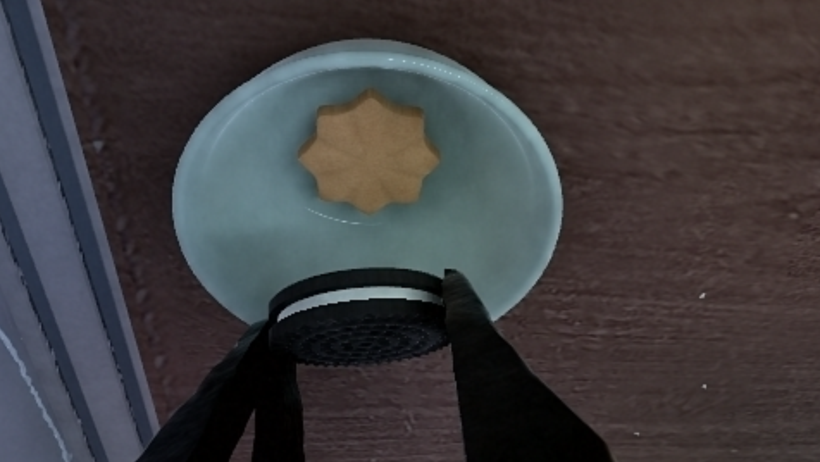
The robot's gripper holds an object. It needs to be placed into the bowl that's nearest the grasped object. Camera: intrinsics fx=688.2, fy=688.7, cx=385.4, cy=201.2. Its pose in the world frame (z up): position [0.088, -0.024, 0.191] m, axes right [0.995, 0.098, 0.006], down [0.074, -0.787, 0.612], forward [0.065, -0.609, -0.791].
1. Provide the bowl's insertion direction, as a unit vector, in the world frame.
[0.00, 0.00, -1.00]
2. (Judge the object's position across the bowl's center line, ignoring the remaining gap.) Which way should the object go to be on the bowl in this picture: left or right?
right
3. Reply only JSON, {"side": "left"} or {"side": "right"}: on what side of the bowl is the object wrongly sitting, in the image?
{"side": "left"}
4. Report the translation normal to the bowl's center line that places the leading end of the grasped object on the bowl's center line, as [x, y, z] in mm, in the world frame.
[1.0, 0.5, 0.0]
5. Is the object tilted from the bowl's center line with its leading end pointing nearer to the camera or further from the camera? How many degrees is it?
25.6° nearer
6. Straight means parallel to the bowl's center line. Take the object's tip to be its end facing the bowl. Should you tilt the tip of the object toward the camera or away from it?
away
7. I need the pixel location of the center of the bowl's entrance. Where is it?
(367, 232)
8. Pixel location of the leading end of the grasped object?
(362, 300)
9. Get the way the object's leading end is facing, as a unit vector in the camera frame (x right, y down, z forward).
[-0.09, -0.89, 0.44]
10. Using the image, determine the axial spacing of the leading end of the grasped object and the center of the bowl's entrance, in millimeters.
25.0
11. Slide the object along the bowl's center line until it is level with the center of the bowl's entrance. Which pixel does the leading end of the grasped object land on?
(363, 234)
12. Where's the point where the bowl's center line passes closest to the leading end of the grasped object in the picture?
(366, 299)
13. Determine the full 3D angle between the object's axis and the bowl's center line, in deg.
26.1
